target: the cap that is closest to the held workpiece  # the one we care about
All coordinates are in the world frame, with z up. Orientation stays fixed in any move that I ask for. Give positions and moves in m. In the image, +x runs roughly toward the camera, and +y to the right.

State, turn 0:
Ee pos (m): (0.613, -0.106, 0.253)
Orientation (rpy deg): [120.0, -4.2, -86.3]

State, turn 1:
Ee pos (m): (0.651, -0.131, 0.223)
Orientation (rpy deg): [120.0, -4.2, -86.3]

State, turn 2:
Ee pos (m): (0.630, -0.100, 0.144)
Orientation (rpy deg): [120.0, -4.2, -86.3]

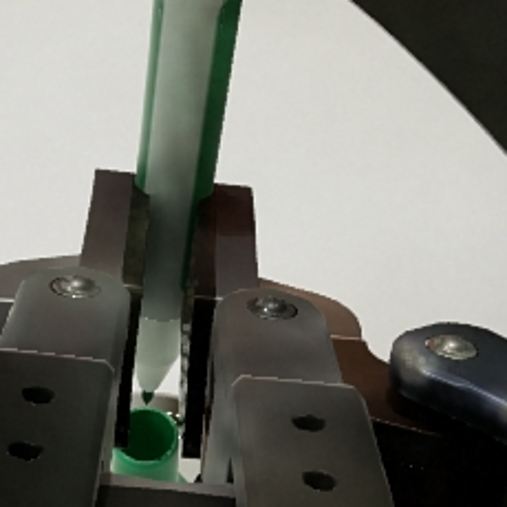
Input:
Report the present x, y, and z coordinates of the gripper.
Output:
(0.630, -0.100, 0.144)
